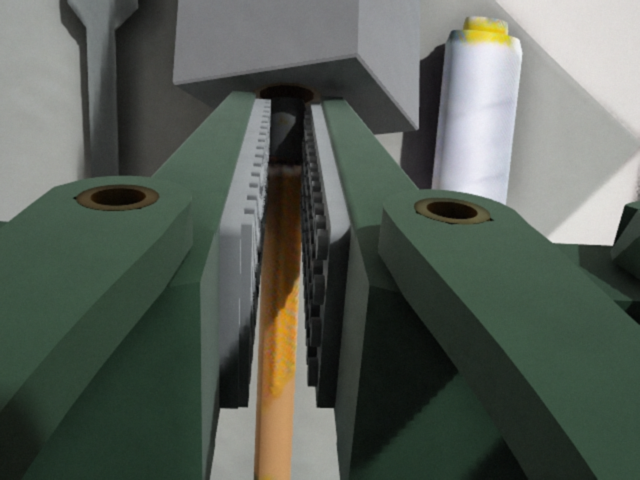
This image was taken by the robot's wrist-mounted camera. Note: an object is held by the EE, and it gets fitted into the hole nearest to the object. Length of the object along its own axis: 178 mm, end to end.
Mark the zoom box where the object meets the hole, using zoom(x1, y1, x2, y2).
zoom(210, 60, 390, 240)
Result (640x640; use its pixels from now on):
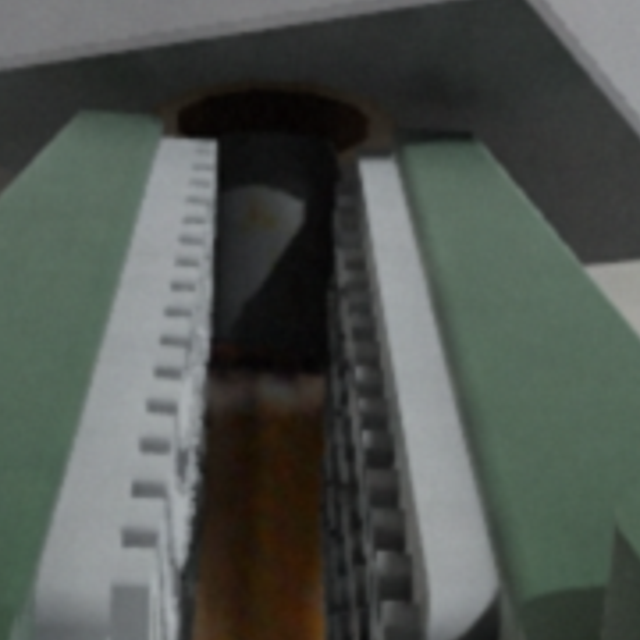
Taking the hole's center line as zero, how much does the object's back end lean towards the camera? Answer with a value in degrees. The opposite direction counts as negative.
-17
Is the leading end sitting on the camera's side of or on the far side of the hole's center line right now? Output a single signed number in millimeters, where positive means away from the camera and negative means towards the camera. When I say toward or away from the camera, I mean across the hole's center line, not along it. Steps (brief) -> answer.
Leading end at [276, 136], hole at [274, 126]
Gap along the axis ≈ 1.3 mm
Pushed straight in, it lands at [277, 114]
Its miss has a component of 11.6 px towards the camera
Scale that way ≈ 6.68 px/mm
Offset = 11.6 / 6.68 = 1.7 mm
Answer: -1.7
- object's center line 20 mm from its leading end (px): [261, 493]
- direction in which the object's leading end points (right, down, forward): [0.05, -0.99, -0.15]
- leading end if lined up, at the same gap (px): [273, 148]
